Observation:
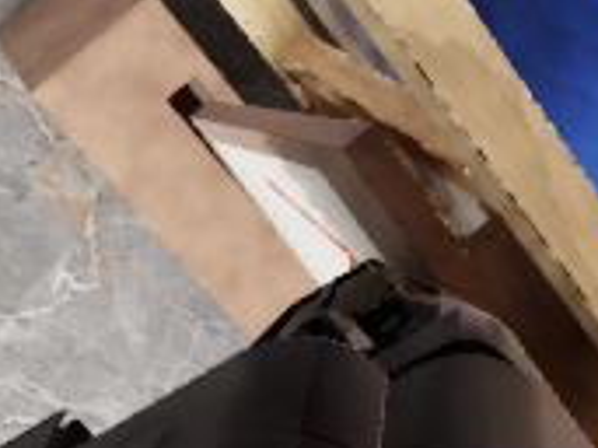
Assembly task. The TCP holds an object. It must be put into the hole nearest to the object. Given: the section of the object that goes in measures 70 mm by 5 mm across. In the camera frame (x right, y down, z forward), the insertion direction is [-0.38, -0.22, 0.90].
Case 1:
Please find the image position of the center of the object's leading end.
(314, 260)

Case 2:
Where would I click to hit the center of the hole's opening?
(291, 219)

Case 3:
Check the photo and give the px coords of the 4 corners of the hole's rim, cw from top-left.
(165, 99), (195, 74), (403, 325), (377, 349)

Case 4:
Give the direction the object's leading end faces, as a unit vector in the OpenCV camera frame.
[-0.33, -0.02, 0.94]

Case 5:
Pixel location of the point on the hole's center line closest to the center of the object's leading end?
(330, 256)

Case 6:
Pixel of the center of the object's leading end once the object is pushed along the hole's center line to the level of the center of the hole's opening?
(276, 223)

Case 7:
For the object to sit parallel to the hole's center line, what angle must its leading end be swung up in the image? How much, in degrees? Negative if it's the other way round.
+12

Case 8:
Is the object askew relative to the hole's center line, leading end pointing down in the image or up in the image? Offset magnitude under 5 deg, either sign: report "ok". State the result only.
Down

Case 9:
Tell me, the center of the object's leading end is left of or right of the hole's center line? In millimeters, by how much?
3.2 mm left

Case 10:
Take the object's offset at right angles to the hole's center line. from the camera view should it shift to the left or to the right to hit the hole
to the right

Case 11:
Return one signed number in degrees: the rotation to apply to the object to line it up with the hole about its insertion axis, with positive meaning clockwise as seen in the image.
-4

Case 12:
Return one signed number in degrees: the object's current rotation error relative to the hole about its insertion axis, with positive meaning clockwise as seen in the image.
4
